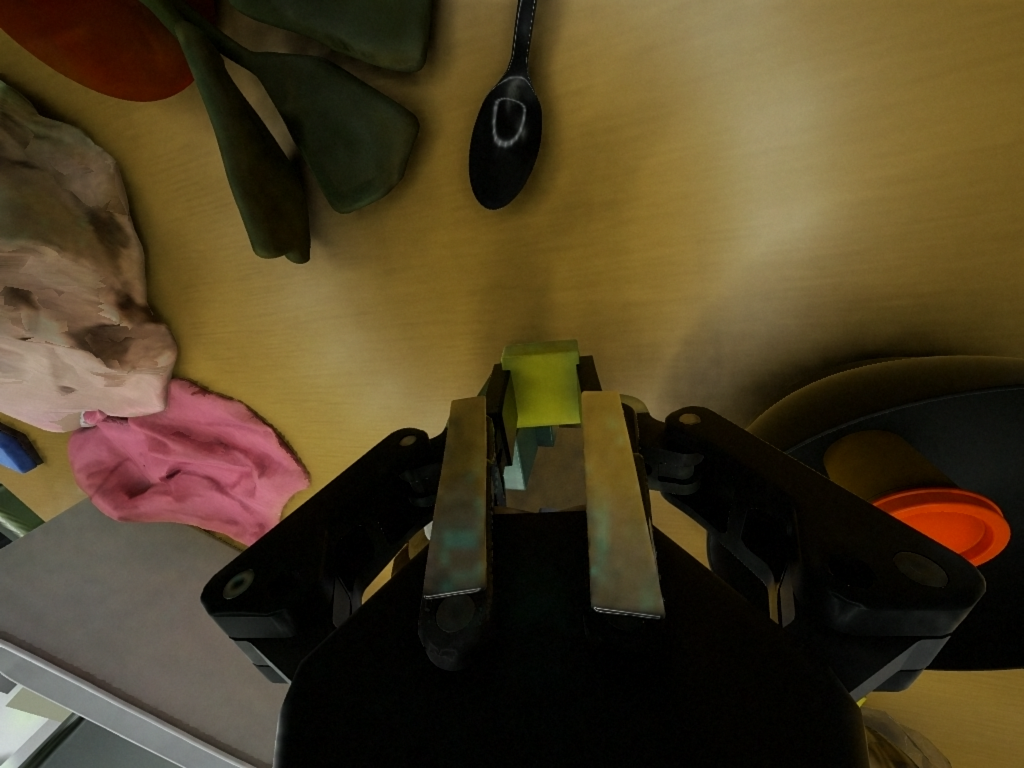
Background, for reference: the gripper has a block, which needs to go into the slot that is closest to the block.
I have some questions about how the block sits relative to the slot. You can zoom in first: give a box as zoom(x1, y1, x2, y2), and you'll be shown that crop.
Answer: zoom(430, 280, 730, 580)
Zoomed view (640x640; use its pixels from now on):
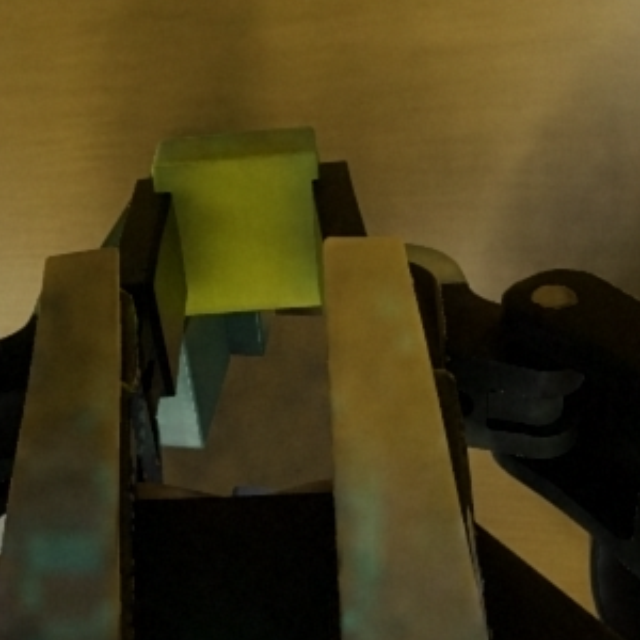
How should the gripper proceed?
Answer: Twist the block 11° clockwise, as seen from its tail end. Shift the block 3.3 mm right and 2.9 mm closer to the camera. Then push it straight in.
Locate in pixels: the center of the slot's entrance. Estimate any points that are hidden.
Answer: (296,517)
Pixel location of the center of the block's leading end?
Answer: (250,296)
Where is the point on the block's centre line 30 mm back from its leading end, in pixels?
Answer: (234,158)
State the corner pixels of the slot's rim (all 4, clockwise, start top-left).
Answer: (234,483), (371,498), (366,556), (219,537)
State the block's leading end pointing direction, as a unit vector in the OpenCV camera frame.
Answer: [0.14, 0.87, 0.48]
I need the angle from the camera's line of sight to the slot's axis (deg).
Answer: 40°
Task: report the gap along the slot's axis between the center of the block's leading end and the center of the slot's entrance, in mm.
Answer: 60.7 mm
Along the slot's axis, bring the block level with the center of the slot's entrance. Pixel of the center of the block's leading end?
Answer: (280,509)
